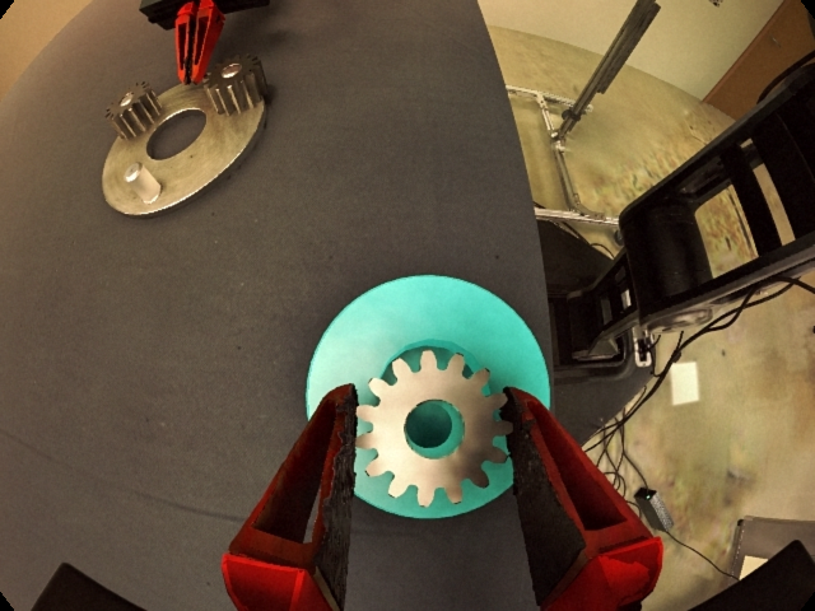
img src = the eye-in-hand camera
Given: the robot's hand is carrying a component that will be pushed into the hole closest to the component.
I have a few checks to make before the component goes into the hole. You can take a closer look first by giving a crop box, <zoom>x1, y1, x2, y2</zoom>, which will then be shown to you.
<zoom>250, 250, 570, 570</zoom>
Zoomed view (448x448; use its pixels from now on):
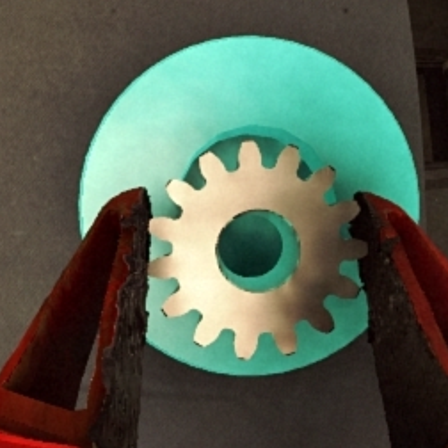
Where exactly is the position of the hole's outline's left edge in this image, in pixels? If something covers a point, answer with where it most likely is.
(176, 203)
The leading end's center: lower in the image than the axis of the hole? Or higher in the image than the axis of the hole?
Lower
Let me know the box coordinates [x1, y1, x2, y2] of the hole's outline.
[177, 125, 336, 283]
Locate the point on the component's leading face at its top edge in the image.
(249, 158)
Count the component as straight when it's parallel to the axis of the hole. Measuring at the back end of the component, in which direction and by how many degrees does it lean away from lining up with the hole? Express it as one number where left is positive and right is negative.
+5°
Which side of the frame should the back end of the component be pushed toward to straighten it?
Right
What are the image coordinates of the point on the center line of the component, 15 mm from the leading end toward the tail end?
(254, 248)
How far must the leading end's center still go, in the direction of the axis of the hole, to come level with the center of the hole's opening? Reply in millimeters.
Hard to tell from nearly end-on: probably 14 to 28 mm. A look from the side would help.
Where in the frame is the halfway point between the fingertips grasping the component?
(253, 217)
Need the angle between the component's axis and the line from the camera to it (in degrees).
4
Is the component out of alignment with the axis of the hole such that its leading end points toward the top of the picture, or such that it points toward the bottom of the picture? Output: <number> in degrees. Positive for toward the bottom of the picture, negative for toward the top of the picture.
+1
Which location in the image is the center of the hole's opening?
(258, 204)
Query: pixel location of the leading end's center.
(250, 246)
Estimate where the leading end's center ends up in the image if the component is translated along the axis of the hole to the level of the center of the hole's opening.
(242, 242)
